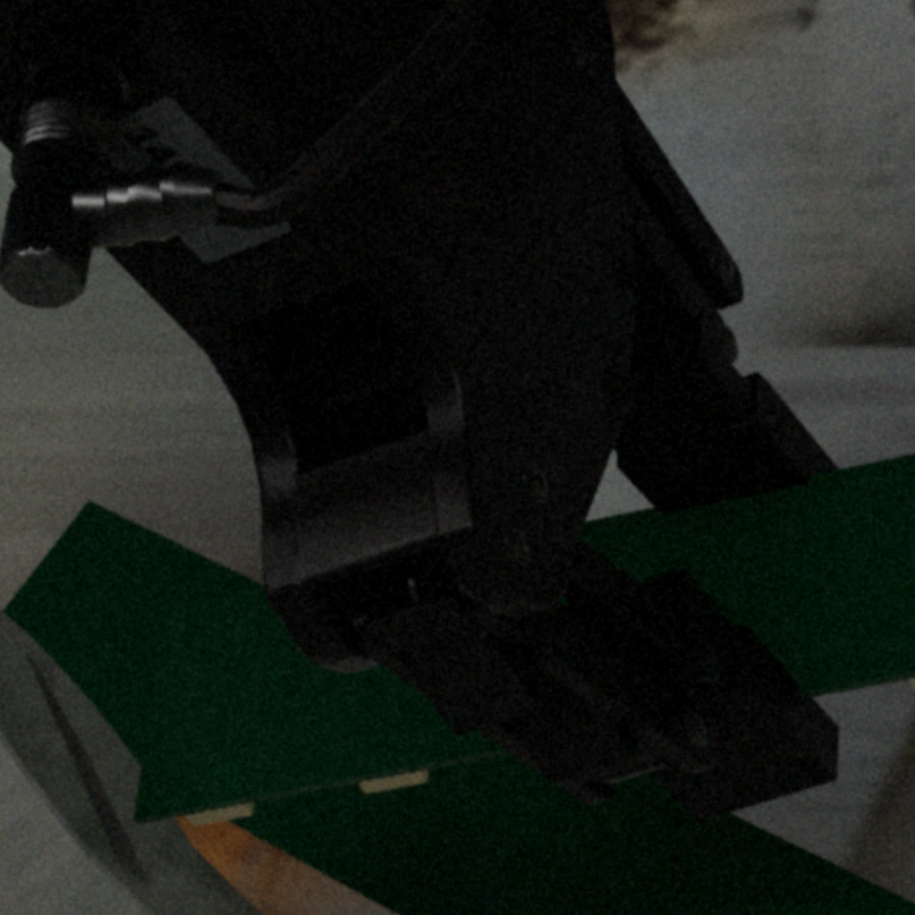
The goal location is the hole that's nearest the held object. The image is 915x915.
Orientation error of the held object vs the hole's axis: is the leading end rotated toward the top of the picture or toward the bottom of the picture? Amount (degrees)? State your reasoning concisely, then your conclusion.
Leading end at (153, 719)
50 mm back along its center line: (548, 641)
If it were straight, that would be at (495, 462)
The difference has a component of 173.6 px toward the bottom of the picture
At about 8.78 px/mm, that's 173.6 / 8.78 = 19.8 mm
Its back end leans asin(19.8 / 50) = 23° that way, so its leading end points toward the top of the picture
Final answer: 23° up
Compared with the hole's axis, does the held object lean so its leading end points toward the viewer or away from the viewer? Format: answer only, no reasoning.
Away
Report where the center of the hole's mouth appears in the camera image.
(86, 767)
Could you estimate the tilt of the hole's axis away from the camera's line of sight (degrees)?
78
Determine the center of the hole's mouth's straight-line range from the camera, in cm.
55.1 cm
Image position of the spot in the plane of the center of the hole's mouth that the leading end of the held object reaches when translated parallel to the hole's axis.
(87, 769)
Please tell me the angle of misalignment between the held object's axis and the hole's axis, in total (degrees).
29
